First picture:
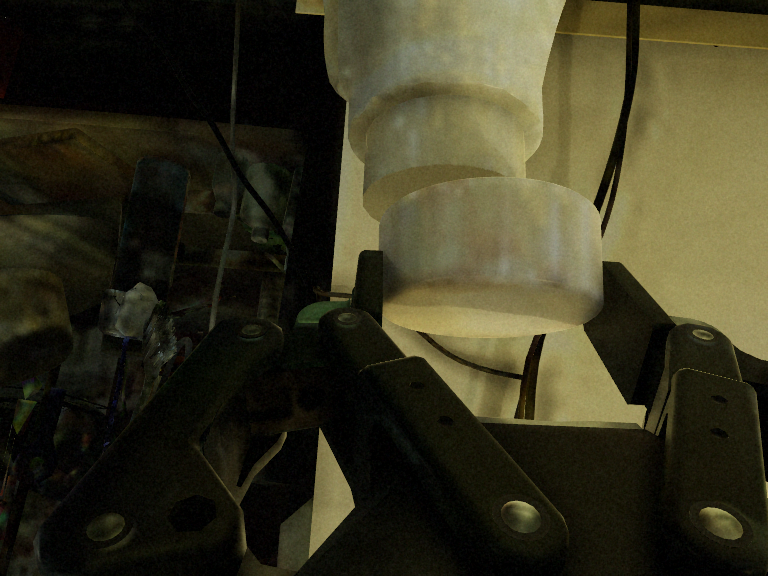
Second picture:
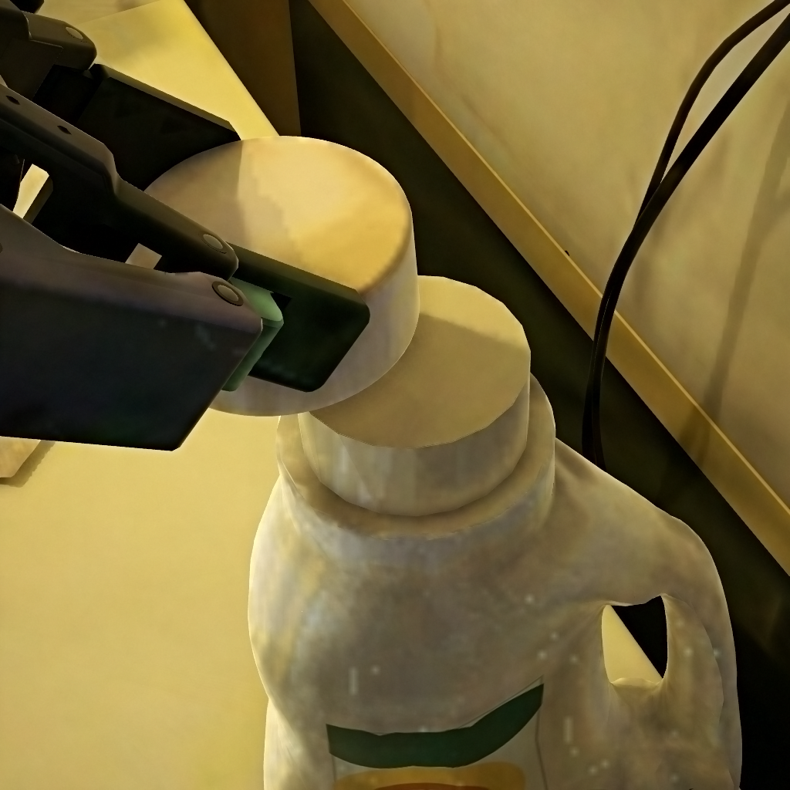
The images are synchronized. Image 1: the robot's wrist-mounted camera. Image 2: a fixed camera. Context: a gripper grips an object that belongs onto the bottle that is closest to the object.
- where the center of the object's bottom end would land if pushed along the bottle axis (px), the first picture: [485, 167]
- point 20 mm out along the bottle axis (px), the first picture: [443, 260]
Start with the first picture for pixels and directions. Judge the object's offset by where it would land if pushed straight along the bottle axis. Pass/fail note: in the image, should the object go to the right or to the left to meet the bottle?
To the left
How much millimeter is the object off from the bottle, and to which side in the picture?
13.2 mm to the right
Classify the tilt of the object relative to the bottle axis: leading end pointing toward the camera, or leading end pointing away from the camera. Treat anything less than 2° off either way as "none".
none
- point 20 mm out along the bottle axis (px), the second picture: [405, 293]
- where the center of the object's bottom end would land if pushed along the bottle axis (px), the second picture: [288, 373]
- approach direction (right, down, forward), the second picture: [0.05, 0.67, 0.74]
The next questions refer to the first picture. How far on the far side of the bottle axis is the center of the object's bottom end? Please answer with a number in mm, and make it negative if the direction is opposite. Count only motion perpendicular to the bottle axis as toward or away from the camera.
-24.8
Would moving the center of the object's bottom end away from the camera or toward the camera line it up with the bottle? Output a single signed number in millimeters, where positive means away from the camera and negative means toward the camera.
24.8
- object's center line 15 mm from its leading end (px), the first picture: [486, 275]
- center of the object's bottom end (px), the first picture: [486, 225]
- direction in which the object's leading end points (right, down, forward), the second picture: [0.05, 0.67, 0.74]
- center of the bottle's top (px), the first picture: [443, 205]
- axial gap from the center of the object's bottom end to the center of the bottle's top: 18.7 mm
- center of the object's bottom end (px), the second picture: [279, 315]
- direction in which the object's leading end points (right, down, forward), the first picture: [0.04, -0.95, 0.30]
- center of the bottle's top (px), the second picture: [409, 356]
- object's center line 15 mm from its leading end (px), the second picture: [271, 264]
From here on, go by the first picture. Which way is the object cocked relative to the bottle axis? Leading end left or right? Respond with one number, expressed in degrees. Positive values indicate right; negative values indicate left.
0
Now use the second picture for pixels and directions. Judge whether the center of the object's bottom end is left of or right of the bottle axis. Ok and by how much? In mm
left, 28.1 mm
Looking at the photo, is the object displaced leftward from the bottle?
Yes
